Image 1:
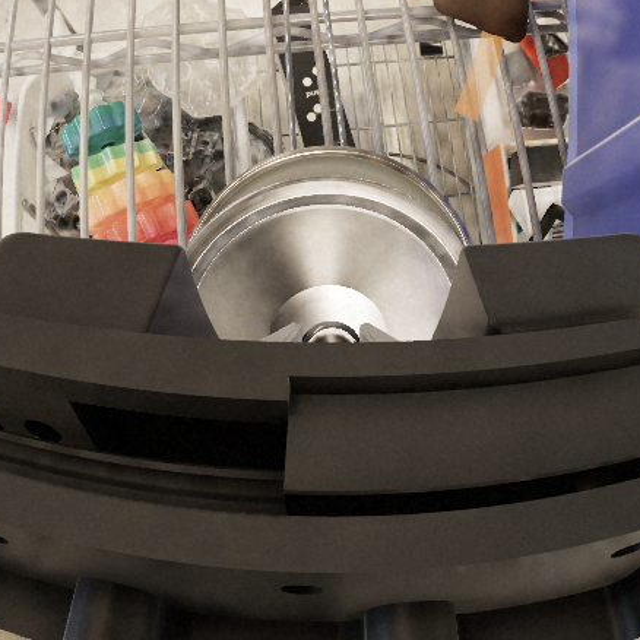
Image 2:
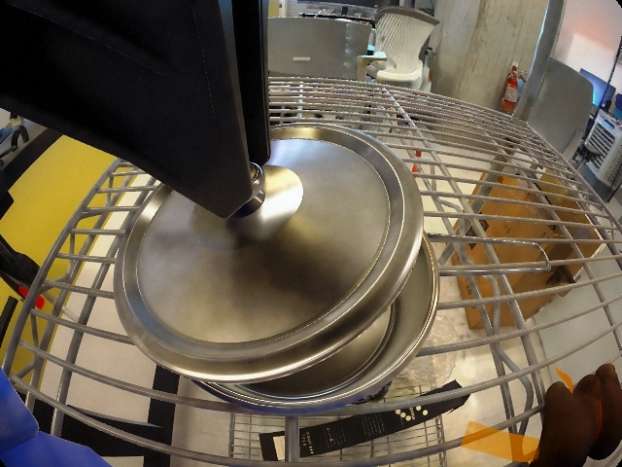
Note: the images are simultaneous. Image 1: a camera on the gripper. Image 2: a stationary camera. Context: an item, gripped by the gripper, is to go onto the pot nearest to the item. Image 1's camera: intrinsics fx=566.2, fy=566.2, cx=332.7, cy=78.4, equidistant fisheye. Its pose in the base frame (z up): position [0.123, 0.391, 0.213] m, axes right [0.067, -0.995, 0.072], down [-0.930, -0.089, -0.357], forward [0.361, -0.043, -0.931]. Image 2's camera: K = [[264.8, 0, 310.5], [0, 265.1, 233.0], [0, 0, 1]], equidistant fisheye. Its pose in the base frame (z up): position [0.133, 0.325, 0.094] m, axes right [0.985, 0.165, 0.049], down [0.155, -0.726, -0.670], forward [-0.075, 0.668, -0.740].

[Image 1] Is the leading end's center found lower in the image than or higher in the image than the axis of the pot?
lower
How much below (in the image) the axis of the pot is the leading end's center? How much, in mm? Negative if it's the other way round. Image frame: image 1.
13.3
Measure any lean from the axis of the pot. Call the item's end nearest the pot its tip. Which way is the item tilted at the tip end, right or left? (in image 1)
Left
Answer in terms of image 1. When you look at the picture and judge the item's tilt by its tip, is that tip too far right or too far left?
The tip is too far left.
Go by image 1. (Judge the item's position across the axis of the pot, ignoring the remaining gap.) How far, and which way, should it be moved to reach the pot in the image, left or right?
2.8 mm right
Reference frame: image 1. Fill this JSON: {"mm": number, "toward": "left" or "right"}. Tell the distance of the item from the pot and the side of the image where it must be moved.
{"mm": 2.8, "toward": "right"}
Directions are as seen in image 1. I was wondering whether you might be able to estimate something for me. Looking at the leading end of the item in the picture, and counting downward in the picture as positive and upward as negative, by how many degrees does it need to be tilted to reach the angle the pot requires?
+13°
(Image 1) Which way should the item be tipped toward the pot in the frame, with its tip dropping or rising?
dropping
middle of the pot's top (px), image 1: (333, 294)
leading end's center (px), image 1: (326, 337)
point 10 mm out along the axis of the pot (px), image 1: (335, 294)
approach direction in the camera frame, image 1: [-0.07, 0.36, 0.93]
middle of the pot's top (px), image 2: (290, 245)
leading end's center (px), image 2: (248, 212)
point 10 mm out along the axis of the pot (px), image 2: (290, 223)
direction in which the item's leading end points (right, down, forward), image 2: [0.18, 0.64, 0.75]
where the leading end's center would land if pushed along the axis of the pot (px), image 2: (252, 234)
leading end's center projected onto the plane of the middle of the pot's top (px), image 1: (324, 334)
